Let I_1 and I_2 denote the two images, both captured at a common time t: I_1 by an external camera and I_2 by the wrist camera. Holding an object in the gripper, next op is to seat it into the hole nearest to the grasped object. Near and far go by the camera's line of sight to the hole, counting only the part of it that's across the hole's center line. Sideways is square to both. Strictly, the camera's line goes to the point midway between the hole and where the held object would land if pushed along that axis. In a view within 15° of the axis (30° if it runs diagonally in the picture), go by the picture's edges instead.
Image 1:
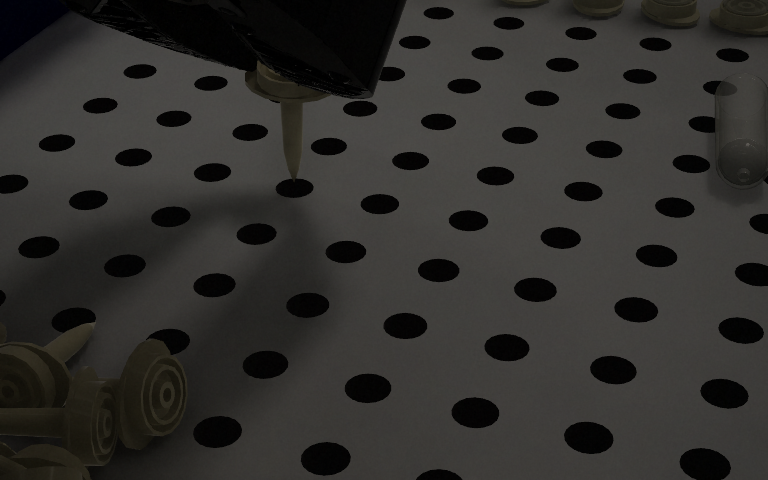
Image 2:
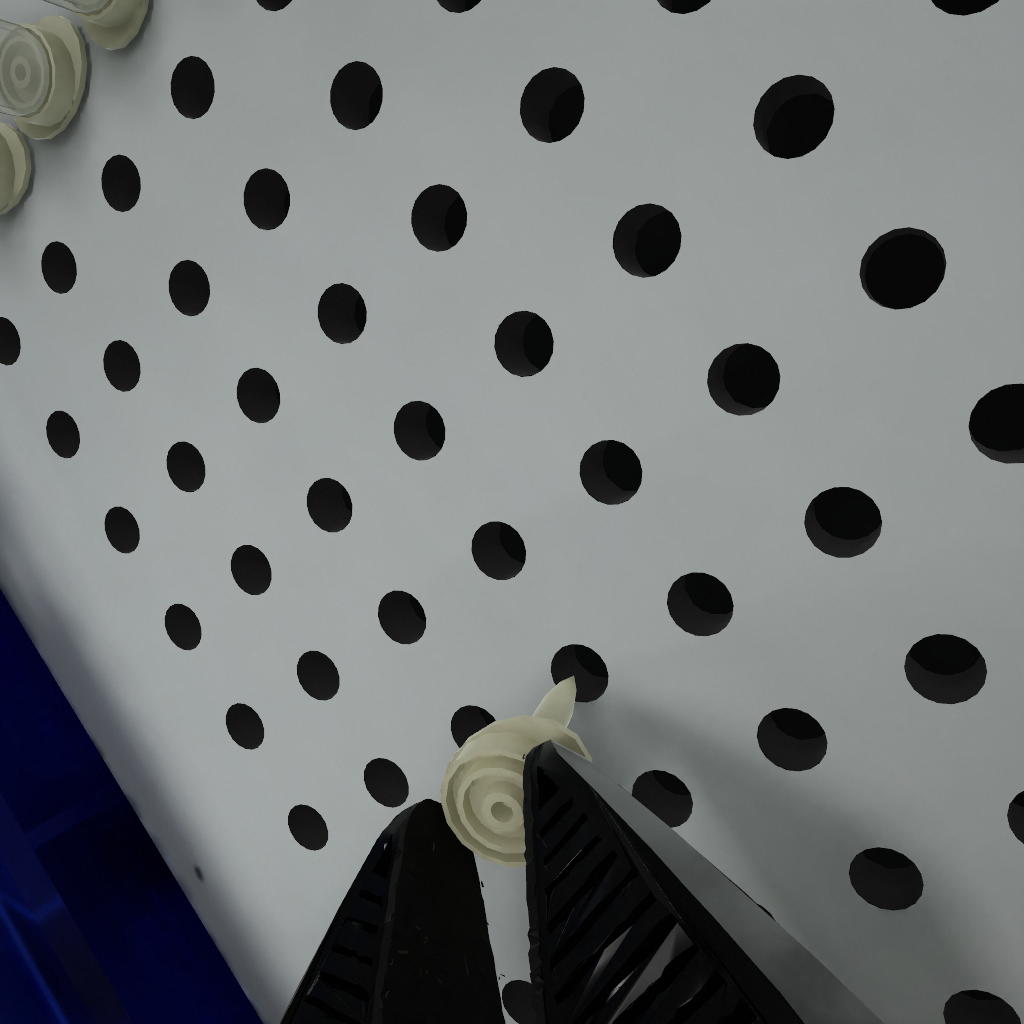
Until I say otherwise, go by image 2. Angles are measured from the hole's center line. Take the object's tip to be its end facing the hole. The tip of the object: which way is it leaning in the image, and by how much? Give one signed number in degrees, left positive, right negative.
8°

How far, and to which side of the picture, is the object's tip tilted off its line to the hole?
8° to the left

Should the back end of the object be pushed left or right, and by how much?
Left, 8°
